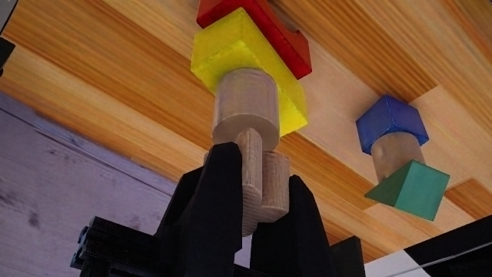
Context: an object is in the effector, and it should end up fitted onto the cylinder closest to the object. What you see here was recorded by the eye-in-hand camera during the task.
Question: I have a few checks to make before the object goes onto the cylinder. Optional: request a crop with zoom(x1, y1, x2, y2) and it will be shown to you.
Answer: zoom(150, 40, 350, 240)
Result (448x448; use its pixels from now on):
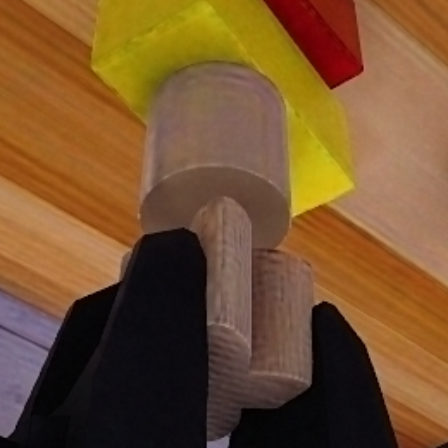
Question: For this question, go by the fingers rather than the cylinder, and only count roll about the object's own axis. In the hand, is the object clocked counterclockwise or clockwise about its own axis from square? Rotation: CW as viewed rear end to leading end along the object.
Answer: clockwise
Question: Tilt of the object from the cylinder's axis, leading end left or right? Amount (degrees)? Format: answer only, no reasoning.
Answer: 1 degree right
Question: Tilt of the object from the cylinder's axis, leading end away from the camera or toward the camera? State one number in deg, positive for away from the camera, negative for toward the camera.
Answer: -1
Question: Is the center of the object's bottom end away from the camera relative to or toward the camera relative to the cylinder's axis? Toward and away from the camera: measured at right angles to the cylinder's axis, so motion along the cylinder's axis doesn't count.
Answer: toward
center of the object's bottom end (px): (216, 264)
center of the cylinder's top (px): (215, 220)
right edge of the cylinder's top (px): (292, 222)
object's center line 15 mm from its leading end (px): (214, 337)
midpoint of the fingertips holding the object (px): (220, 307)
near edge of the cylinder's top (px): (216, 164)
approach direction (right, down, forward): [0.02, -0.74, 0.68]
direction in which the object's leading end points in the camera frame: [0.03, -0.74, 0.67]
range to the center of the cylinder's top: 17.3 cm
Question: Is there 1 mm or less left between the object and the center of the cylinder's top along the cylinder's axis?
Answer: no
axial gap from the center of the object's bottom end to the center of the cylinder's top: 15 mm
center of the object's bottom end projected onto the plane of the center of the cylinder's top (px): (218, 199)
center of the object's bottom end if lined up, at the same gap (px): (213, 285)
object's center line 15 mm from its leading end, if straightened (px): (215, 336)
